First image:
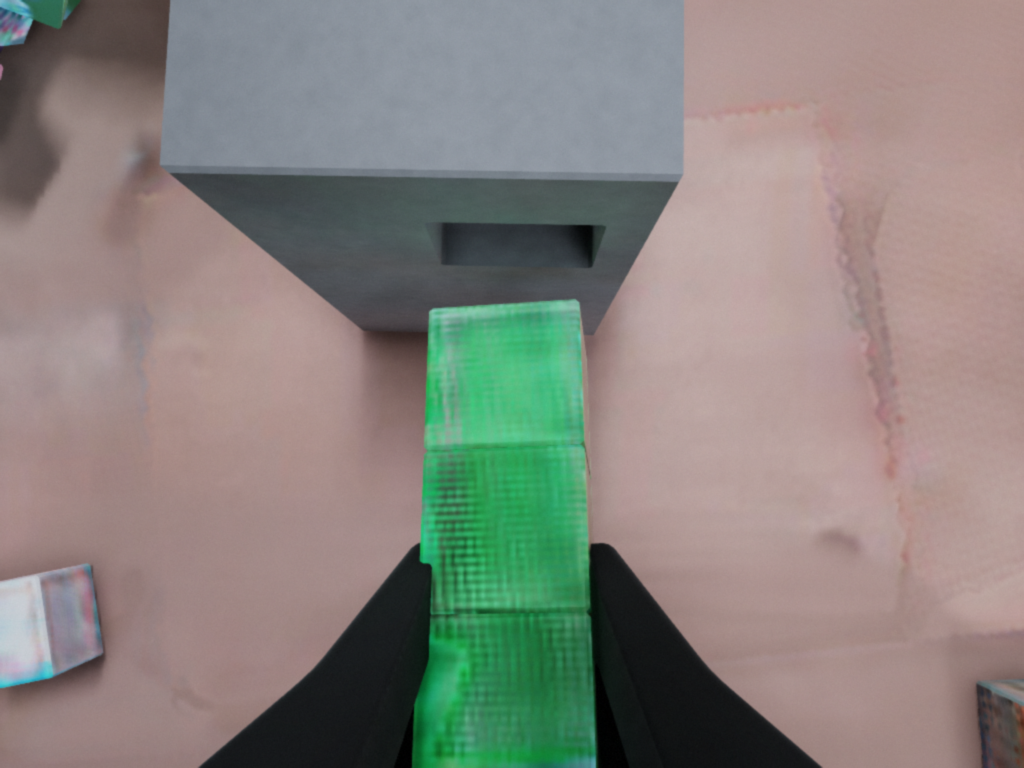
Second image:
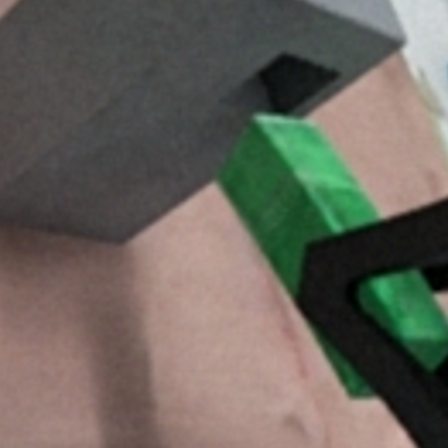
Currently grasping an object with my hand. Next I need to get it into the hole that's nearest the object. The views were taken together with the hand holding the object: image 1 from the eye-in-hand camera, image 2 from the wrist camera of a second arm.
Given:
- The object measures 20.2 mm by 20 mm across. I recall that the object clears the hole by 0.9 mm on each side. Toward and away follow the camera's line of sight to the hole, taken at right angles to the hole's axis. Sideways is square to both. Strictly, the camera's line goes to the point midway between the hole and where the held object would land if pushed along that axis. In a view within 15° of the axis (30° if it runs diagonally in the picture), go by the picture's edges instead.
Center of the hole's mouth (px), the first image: [515, 247]
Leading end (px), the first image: [512, 333]
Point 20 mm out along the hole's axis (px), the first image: [512, 397]
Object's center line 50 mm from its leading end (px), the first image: [514, 706]
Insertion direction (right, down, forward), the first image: [0.02, -1.00, 0.09]
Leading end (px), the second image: [263, 149]
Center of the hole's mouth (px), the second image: [281, 87]
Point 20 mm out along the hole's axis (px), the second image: [311, 168]
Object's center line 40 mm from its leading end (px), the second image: [358, 291]
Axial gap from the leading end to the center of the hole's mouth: 10.0 mm
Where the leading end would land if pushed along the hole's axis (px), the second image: [249, 110]
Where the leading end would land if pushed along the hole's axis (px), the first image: [514, 265]

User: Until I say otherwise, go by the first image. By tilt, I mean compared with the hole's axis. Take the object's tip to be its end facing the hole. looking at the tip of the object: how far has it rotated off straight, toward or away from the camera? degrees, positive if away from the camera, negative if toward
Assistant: +16.0°

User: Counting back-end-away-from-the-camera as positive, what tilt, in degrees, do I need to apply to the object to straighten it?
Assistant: 16.0 degrees

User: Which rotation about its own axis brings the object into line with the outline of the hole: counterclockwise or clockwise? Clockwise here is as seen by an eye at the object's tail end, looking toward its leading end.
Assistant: Clockwise

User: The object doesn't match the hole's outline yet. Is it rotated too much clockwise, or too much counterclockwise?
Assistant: It's rotated too much counterclockwise.

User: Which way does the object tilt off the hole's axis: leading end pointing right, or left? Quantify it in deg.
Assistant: Left, 1.4 deg

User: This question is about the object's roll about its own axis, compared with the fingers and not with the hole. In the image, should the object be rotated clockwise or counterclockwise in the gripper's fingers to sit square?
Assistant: clockwise

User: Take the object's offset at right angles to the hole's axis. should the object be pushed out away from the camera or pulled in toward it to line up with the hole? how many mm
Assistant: pulled in toward the camera, 10.3 mm

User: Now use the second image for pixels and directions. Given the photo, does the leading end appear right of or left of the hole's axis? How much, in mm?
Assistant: Left, 8.8 mm

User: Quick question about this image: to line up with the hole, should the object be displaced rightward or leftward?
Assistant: It should be displaced rightward.

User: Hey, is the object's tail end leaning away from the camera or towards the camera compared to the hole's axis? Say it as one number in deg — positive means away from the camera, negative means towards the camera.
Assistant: -7.4

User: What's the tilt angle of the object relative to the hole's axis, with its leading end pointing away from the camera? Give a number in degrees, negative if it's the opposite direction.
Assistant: +7.4
